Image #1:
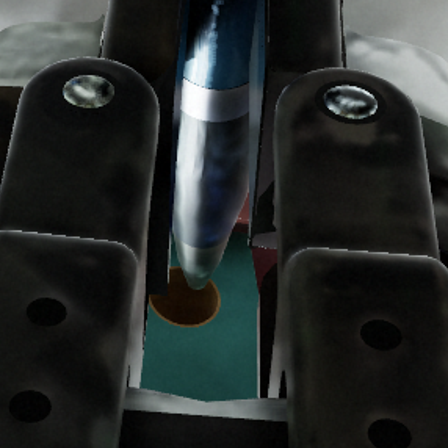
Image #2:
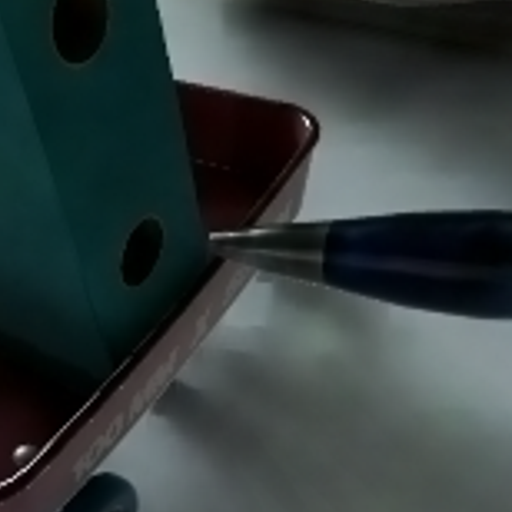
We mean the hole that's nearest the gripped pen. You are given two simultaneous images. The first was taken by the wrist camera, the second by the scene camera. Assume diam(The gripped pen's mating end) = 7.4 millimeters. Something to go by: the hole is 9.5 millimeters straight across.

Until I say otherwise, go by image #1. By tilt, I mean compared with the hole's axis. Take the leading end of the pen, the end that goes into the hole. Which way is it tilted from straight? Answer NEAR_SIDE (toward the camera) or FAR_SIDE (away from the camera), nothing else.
FAR_SIDE
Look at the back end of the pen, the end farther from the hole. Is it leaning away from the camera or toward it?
Toward it
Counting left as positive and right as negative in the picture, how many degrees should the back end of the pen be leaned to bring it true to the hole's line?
-6.4°
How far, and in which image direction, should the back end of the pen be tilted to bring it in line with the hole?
6.4° to the right
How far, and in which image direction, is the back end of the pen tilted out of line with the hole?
6.4° to the left
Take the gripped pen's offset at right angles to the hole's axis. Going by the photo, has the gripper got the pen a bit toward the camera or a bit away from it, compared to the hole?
A bit toward the camera, 5 mm.
